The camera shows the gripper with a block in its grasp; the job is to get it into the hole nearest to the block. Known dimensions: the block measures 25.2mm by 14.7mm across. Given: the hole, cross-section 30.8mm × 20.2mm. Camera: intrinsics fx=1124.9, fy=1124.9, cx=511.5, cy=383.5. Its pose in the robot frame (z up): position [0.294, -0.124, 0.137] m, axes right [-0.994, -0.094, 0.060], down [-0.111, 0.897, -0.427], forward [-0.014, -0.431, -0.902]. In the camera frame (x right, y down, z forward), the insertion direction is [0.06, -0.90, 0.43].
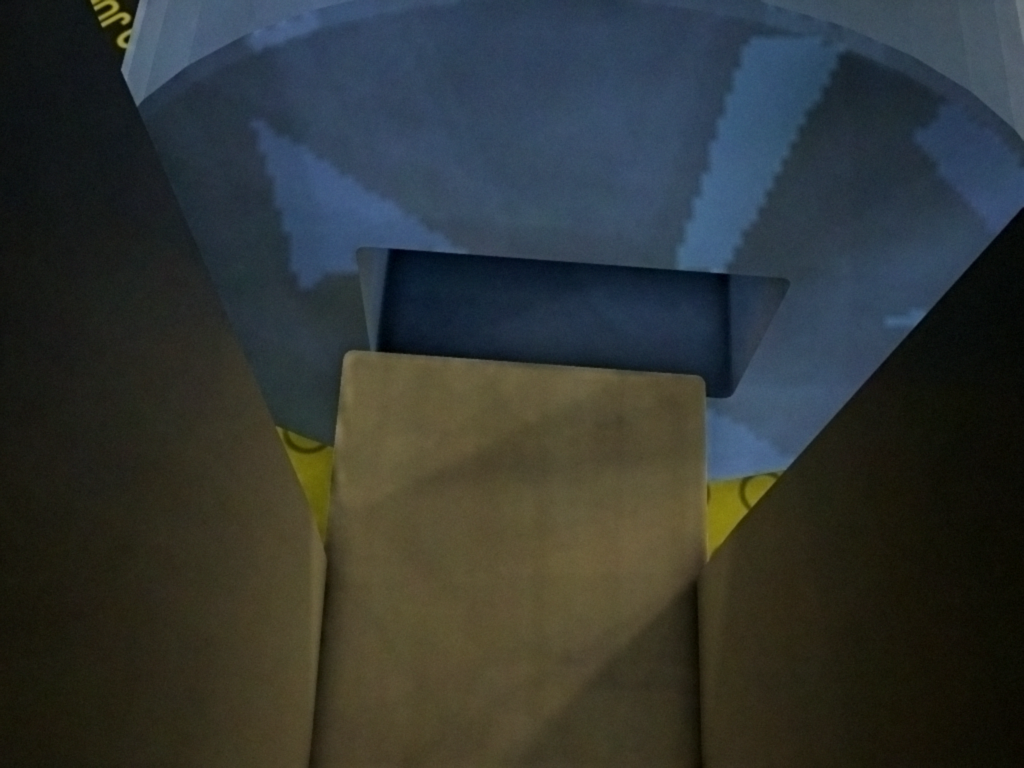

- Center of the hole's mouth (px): [562, 330]
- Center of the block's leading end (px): [517, 394]
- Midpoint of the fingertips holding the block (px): [486, 664]
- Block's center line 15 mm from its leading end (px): [508, 595]
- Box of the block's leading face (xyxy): [343, 346, 707, 435]
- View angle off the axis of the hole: 62 degrees
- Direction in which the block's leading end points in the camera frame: [0.05, -0.94, 0.34]
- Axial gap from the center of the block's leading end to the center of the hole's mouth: 6 mm
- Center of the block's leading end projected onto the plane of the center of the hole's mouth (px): [522, 324]
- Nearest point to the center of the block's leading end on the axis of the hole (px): [559, 400]
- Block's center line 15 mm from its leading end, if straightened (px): [505, 590]
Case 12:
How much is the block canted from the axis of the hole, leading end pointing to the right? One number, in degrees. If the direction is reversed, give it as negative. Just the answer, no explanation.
-1
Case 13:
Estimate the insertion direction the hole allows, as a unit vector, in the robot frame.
[0.03, -1.00, 0.00]
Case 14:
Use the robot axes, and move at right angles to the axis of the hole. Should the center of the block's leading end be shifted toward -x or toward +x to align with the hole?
-x
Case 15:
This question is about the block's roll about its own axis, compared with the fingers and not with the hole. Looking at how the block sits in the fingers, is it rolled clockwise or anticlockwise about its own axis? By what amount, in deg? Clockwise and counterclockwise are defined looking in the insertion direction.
1 degree clockwise
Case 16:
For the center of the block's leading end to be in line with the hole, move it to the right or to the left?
Right
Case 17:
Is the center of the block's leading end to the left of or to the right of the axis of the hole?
Left
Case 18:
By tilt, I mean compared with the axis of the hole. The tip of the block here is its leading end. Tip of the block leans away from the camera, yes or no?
No
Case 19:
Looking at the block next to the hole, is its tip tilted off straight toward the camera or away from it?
Its tip is tilted off toward the camera.
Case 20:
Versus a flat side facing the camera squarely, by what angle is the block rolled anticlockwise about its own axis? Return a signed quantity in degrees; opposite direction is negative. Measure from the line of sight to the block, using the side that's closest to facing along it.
-4
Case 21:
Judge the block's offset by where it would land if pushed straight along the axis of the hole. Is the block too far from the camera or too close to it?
Too close to the camera, by 1 mm.
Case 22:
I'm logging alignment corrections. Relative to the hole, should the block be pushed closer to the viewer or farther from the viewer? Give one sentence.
It should be pushed farther from the viewer.
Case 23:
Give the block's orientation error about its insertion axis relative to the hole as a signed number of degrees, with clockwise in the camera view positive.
3°
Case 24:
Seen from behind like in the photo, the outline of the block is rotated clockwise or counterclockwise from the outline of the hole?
clockwise
